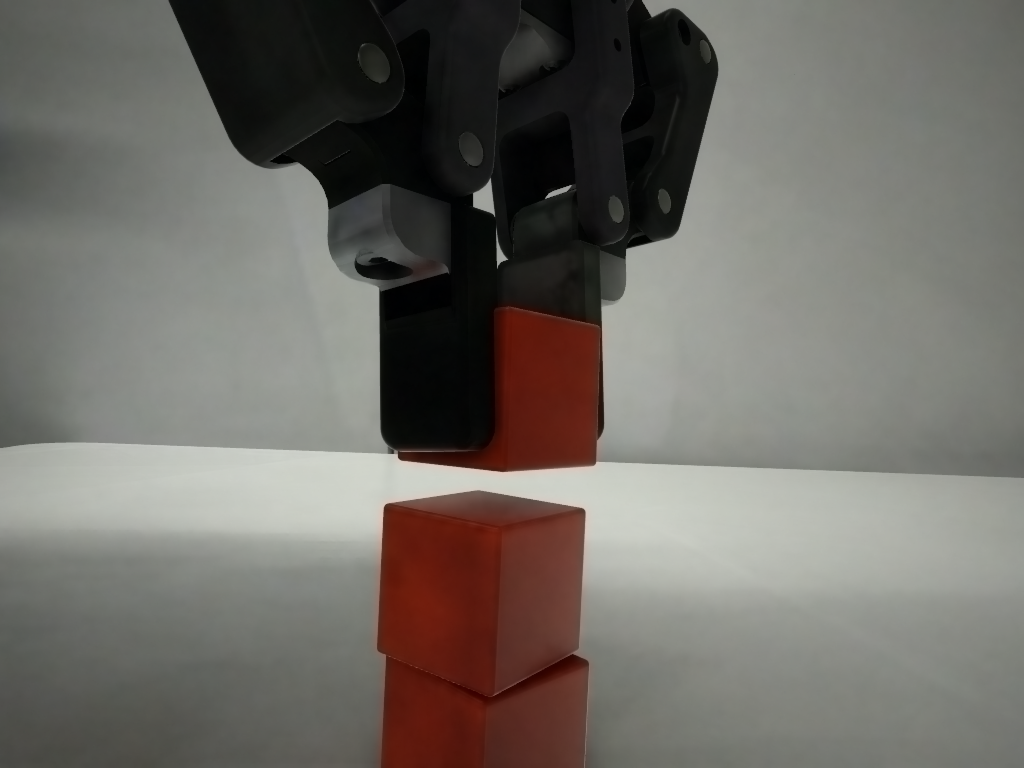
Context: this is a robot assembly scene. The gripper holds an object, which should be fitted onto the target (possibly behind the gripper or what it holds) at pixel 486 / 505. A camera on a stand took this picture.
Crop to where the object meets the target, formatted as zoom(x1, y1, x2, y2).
zoom(250, 190, 680, 620)
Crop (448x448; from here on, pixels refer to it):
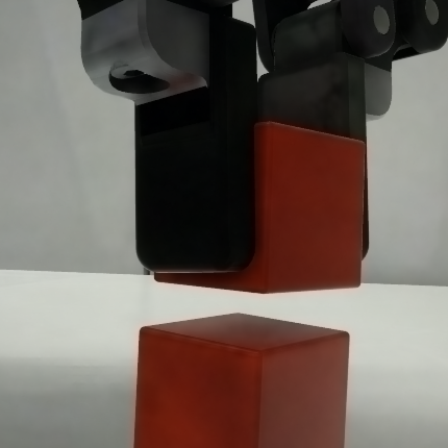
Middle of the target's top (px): (246, 328)
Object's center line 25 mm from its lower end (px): (263, 139)
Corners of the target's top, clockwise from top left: (136, 326), (237, 311), (352, 331), (259, 352)
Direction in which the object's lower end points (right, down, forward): [-0.03, 1.00, -0.04]
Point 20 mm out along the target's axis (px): (252, 209)
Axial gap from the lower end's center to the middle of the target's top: 7.1 mm
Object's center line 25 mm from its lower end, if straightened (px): (265, 138)
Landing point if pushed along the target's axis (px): (256, 326)
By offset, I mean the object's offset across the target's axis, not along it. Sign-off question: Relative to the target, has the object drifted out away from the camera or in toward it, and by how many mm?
Out away from the camera, 2.5 mm
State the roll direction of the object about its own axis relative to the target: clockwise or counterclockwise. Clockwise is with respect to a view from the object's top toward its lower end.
Clockwise
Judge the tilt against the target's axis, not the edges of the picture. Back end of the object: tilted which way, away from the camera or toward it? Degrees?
Away from the camera, 2°
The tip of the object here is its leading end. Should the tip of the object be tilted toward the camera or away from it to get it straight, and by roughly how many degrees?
Away from the camera, 2°
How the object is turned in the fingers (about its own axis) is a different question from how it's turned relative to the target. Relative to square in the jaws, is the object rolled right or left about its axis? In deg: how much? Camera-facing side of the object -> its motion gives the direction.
Right, 2 degrees
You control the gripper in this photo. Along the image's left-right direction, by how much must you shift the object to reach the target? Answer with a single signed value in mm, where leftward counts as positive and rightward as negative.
+1.6 mm
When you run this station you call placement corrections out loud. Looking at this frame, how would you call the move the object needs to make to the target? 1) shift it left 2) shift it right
1
